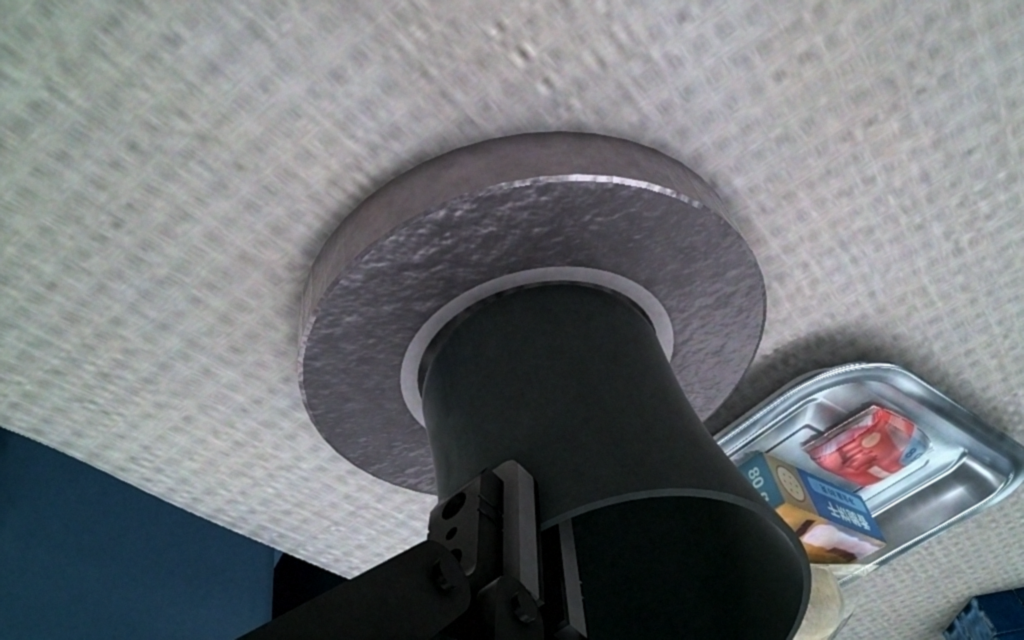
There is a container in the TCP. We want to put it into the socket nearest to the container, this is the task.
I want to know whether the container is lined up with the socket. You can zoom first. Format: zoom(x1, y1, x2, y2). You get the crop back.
zoom(250, 60, 830, 640)
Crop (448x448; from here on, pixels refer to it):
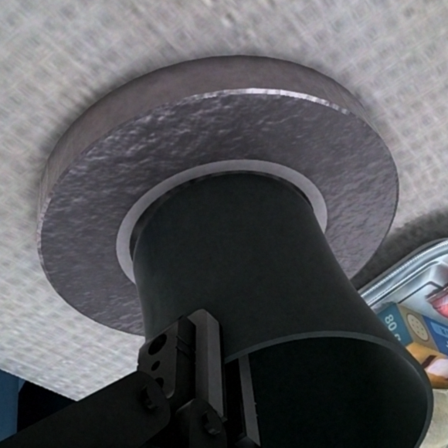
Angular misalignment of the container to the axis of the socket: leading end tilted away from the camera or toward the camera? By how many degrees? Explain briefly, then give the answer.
If it were straight, the container would be seen about 52° from end-on
It's seen about 38° from end-on
Its tail end leans 52 - 38 = 14° toward the camera, so its leading end points away from the camera
Final answer: away, 14°
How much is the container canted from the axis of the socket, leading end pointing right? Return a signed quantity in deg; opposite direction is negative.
-4
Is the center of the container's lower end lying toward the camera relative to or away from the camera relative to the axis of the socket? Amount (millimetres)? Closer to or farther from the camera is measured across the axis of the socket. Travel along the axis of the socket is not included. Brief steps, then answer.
Leading end at (227, 254), socket at (223, 239)
Gap along the axis ≈ 9.4 mm
Pushed straight in, it lands at (223, 238)
Its miss has a component of 1.8 px toward the camera
Scale that way ≈ 1.46 px/mm
Offset = 1.8 / 1.46 = 1.2 mm
Final answer: toward, 1.2 mm
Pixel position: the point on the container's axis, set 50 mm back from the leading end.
(258, 335)
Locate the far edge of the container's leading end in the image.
(245, 320)
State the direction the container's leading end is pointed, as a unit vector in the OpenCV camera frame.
[-0.19, -0.51, 0.84]
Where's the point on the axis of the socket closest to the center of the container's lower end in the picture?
(227, 256)
